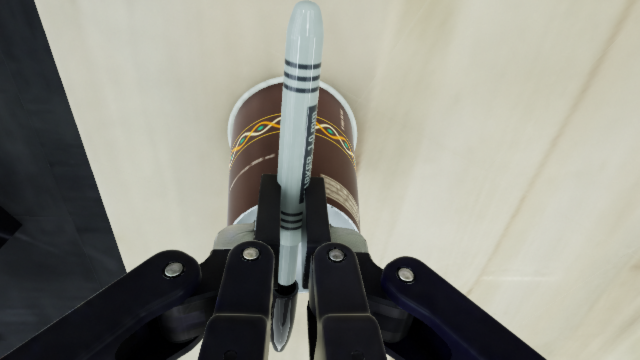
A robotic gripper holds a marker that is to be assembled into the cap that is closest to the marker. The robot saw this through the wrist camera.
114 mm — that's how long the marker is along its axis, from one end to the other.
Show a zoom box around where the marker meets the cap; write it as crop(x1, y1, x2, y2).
crop(220, 220, 320, 320)
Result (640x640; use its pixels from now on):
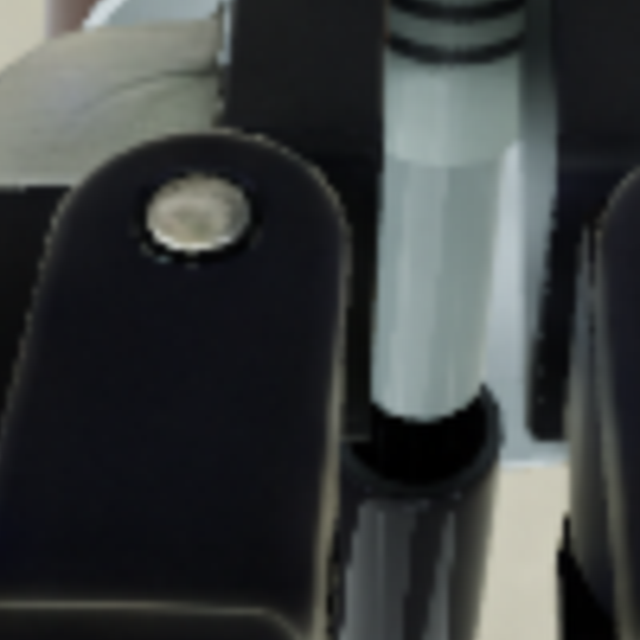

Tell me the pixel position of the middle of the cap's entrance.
(416, 424)

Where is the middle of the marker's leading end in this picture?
(422, 367)

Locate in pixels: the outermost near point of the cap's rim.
(410, 485)

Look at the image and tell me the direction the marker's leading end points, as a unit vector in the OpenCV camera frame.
[-0.11, 0.82, 0.56]

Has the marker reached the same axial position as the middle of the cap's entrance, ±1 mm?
No

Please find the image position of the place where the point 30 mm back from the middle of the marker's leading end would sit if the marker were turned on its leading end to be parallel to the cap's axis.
(452, 57)

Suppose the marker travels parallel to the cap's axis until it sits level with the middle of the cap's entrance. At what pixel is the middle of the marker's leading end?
(418, 402)

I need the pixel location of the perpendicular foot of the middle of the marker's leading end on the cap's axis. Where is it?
(419, 389)

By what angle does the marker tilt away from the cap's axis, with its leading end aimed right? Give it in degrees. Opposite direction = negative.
+1

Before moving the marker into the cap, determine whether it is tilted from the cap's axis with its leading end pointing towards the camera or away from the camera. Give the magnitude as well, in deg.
0 degrees

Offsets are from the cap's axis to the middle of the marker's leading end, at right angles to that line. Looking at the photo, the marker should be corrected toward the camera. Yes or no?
Yes
